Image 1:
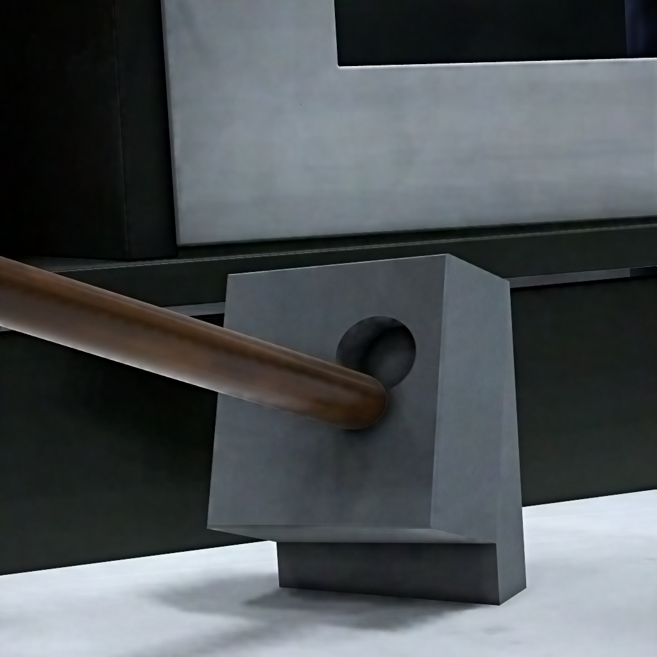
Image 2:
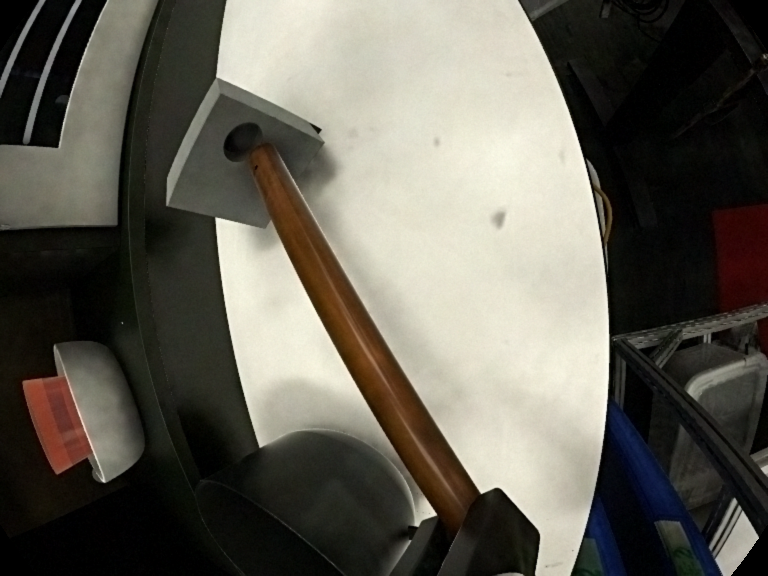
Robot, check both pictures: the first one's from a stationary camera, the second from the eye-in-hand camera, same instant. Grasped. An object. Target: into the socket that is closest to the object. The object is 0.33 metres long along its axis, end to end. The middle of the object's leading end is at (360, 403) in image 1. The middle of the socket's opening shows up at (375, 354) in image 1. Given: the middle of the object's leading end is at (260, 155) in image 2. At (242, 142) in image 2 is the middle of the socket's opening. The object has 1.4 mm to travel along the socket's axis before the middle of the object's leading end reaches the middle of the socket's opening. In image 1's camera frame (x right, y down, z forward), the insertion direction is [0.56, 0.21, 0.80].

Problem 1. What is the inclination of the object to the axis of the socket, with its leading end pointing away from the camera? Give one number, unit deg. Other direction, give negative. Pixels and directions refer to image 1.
1

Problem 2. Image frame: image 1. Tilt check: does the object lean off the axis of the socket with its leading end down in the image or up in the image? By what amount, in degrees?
0°
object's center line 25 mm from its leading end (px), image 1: (296, 383)
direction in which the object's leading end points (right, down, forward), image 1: [0.55, 0.20, 0.81]
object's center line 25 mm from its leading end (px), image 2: (274, 182)
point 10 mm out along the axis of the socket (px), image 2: (246, 152)
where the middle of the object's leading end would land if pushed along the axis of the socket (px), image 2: (260, 154)
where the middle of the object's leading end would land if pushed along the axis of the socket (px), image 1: (363, 404)

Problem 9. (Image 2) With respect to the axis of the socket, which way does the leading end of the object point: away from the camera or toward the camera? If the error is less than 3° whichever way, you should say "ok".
ok
